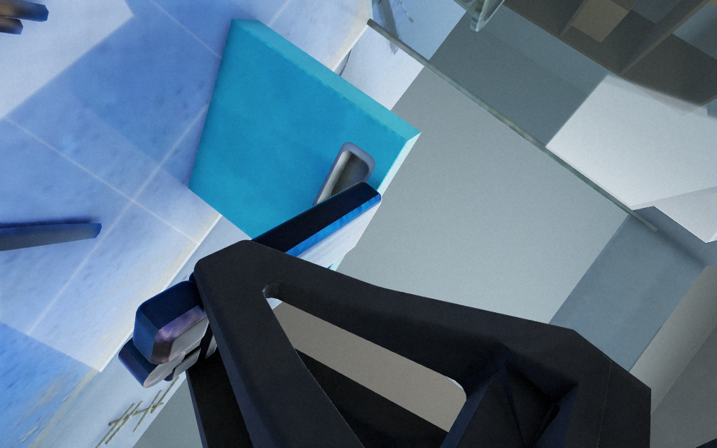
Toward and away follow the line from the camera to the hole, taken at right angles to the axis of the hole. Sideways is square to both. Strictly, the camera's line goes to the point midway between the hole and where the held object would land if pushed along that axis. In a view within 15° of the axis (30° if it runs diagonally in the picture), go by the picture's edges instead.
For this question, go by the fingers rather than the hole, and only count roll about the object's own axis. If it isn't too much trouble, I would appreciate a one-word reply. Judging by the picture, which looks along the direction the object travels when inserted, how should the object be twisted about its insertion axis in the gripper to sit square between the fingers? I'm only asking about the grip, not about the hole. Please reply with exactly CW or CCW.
CCW
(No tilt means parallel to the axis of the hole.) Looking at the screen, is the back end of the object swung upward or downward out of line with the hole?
upward
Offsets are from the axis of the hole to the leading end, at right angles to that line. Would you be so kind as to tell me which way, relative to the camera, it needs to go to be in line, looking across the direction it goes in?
Away from the camera
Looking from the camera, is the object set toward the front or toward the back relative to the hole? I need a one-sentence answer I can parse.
It is set toward the front.
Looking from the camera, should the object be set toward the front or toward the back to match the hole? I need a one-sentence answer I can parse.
It should be set toward the back.
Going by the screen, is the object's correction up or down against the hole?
The correction is up on the screen.
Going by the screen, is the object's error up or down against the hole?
The error is down on the screen.
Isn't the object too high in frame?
No
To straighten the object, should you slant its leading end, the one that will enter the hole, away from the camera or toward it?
away
